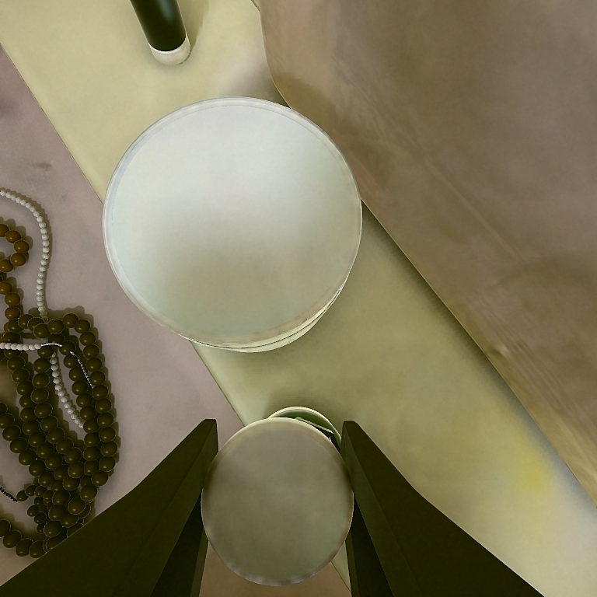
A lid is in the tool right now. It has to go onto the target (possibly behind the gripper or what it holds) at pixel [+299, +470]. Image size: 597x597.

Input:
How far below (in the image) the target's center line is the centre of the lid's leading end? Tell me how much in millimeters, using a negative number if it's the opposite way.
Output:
-0.3

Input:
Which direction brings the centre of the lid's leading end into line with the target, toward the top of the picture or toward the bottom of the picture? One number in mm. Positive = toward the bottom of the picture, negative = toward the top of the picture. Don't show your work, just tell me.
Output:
+0.3
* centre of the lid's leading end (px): (278, 491)
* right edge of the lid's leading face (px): (350, 490)
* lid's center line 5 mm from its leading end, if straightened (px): (278, 497)
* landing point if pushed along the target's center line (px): (279, 469)
